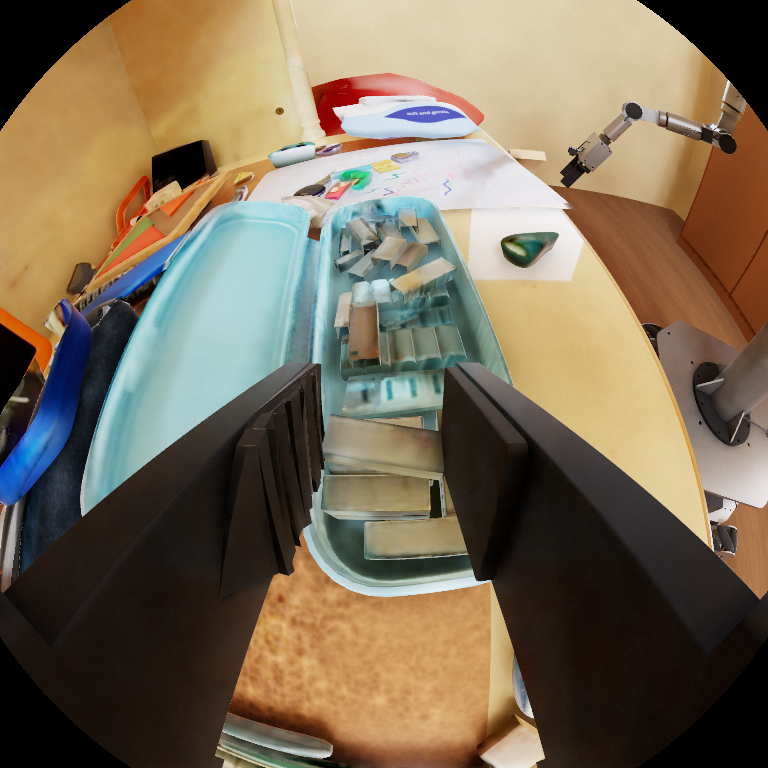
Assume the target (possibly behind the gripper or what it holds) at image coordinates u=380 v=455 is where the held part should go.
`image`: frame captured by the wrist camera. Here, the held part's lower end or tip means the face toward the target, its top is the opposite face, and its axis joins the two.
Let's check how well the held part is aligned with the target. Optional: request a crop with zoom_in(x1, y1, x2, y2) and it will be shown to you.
zoom_in(260, 350, 490, 580)
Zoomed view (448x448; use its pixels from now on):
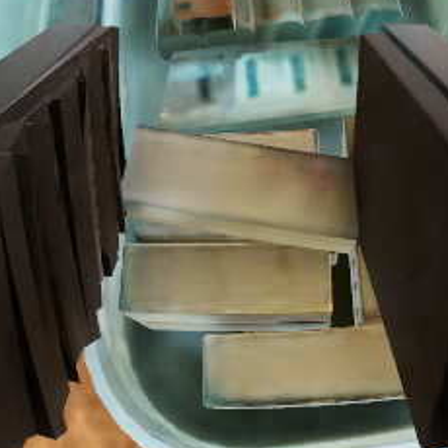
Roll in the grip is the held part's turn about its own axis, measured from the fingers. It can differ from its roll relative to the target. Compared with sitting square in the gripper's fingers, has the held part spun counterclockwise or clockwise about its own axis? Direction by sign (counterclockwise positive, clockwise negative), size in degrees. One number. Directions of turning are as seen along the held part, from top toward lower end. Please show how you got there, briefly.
Across its lower end, its midline runs from (133, 178) to (353, 215)
Square in the fingers, that would run from (130, 196) to (354, 197)
So it's rolled about 10° clockwise
Answer: -10
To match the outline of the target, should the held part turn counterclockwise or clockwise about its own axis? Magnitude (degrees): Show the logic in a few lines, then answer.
Across its lower end, its midline runs from (133, 178) to (353, 215)
Matched to the target, that would run from (130, 195) to (354, 198)
So it's rolled about 9° clockwise
Answer: 9 degrees counterclockwise
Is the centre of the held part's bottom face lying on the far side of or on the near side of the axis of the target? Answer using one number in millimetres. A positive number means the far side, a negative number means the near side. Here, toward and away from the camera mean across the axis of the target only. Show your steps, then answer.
Lower end at (242, 198), target at (234, 205)
Gap along the axis ≈ 8.0 mm
Pushed straight on, it lands at (248, 215)
Its miss has a component of 13.5 px to the near side
Scale that way ≈ 5.87 px/mm
Offset = 13.5 / 5.87 = 2.3 mm
Answer: -2.3
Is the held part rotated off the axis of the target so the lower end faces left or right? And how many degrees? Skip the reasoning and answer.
7 degrees left
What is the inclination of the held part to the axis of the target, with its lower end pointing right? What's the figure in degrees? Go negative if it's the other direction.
-7
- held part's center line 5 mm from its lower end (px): (242, 185)
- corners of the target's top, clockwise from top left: (137, 174), (337, 167), (341, 237), (131, 240)
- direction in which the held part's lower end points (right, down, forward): [0.00, 0.56, 0.83]
